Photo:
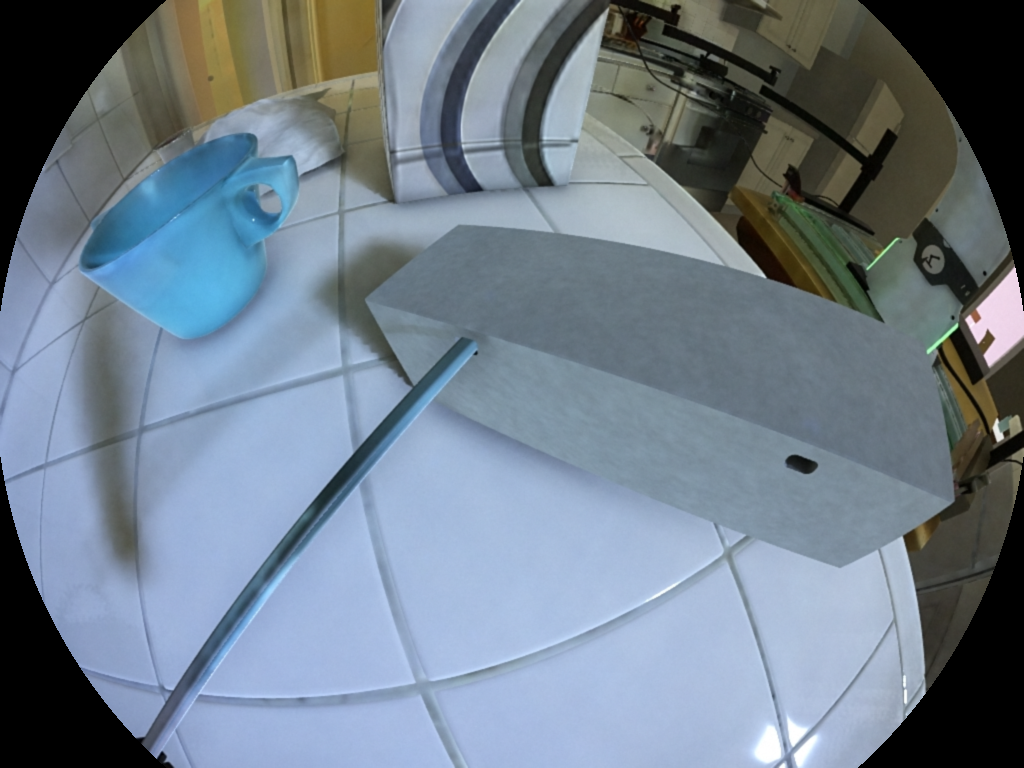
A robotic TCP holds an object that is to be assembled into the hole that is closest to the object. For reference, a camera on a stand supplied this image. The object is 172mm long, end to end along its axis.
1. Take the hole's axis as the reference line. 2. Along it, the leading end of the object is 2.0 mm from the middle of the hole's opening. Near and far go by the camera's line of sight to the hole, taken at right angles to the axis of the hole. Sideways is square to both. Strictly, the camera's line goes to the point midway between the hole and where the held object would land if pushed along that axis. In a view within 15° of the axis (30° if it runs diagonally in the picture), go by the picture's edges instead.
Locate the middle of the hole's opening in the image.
(466, 346)
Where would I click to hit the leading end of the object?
(469, 343)
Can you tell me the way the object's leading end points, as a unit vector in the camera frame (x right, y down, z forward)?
[0.53, -0.68, 0.51]
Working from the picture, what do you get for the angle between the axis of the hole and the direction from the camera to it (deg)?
62 degrees
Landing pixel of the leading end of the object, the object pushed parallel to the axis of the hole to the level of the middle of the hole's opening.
(474, 337)
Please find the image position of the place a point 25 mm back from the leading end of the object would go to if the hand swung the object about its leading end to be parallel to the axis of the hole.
(389, 435)
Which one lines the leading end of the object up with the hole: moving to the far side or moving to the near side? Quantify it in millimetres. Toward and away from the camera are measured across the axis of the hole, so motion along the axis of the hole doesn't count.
Far side, 5.7 mm
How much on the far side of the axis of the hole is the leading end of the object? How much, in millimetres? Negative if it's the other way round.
-5.7
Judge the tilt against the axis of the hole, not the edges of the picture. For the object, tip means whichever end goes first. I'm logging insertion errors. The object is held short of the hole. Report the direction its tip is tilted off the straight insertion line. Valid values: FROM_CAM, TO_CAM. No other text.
FROM_CAM
